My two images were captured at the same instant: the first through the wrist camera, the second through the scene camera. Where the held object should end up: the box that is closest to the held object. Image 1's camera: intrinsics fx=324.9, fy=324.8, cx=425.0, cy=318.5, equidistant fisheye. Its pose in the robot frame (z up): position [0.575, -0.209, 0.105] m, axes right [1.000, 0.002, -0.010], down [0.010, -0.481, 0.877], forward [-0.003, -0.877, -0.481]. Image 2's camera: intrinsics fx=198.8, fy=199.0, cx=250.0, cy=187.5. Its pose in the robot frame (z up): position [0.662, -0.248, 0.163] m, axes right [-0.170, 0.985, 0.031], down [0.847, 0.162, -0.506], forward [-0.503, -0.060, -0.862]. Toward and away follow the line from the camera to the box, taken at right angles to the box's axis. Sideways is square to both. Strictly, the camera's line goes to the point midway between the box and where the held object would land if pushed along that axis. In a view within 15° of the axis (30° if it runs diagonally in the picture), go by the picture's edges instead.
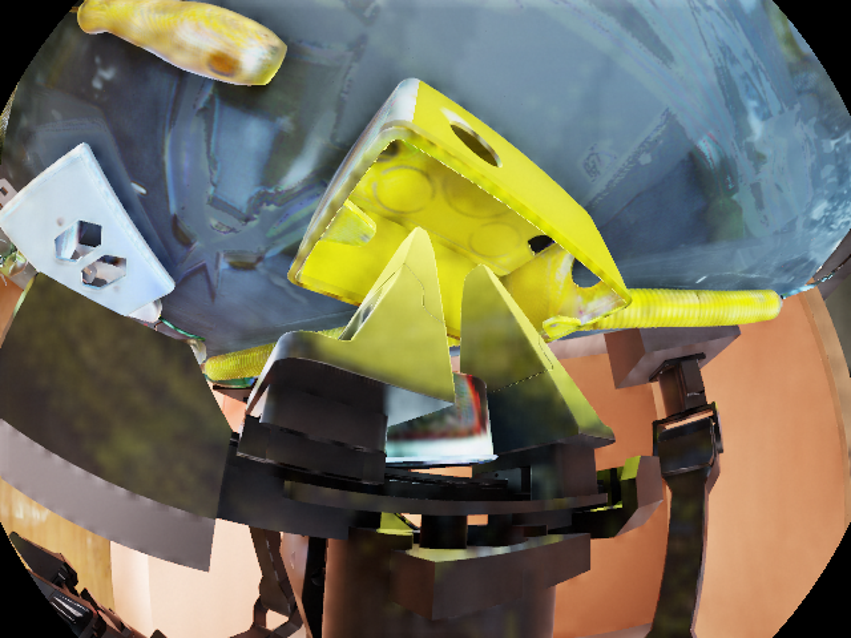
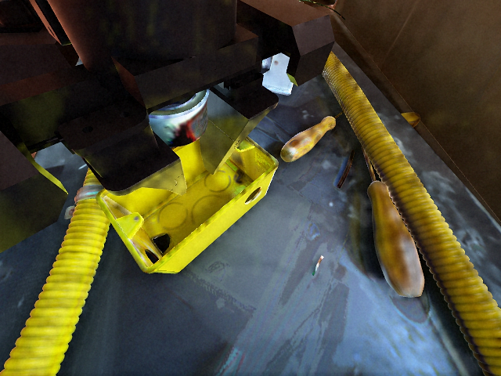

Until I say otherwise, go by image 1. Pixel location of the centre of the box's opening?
x=479, y=290

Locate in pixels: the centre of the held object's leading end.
x=424, y=393

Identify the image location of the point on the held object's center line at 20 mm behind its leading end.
x=427, y=457

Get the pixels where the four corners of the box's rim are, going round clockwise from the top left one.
x=389, y=132, x=627, y=303, x=512, y=355, x=294, y=280

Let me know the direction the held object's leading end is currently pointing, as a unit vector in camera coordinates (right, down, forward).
[-0.05, -0.87, 0.49]

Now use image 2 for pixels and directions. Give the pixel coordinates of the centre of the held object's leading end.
x=176, y=121

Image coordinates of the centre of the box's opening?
x=193, y=177

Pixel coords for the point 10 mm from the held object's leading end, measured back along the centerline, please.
x=170, y=108

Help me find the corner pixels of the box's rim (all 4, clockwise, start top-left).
x=98, y=195, x=222, y=119, x=277, y=161, x=148, y=268

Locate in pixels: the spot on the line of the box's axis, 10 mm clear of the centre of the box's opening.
x=190, y=169

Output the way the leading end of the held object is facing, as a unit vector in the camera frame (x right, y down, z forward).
[-0.04, 0.46, 0.89]

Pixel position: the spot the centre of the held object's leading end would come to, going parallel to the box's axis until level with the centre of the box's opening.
x=188, y=155

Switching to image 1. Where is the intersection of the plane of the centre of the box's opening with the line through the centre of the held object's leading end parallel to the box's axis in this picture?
x=425, y=304

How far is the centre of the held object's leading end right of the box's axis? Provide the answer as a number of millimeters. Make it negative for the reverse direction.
-18.6

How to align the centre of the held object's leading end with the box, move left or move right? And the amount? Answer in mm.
right, 18.6 mm

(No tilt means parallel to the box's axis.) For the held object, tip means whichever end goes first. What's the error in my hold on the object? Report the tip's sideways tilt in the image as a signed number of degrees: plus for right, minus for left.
-3°

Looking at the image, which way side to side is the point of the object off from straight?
Left

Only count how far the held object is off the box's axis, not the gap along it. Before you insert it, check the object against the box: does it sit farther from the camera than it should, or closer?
Farther

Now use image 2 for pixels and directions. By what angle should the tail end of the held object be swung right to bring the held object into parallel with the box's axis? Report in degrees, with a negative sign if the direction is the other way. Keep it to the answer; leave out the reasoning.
1
